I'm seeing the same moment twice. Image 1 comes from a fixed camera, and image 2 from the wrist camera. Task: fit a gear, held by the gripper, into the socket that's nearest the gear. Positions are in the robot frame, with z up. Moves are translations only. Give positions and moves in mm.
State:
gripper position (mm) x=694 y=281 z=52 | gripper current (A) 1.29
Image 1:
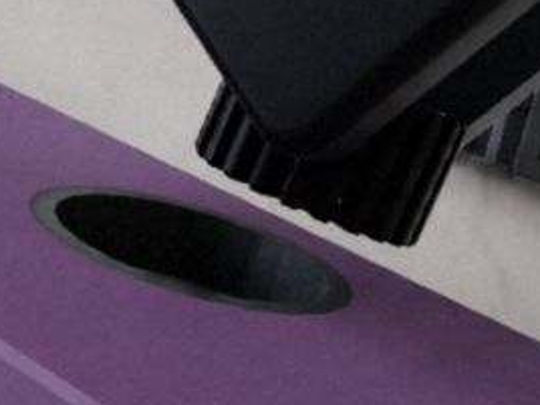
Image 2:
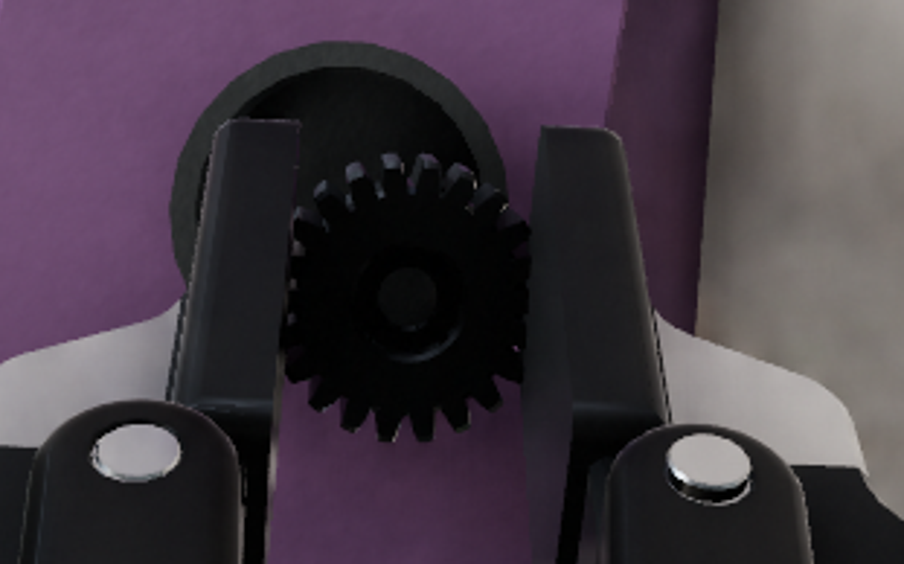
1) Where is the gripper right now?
x=694 y=281 z=52
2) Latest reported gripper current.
1.29 A
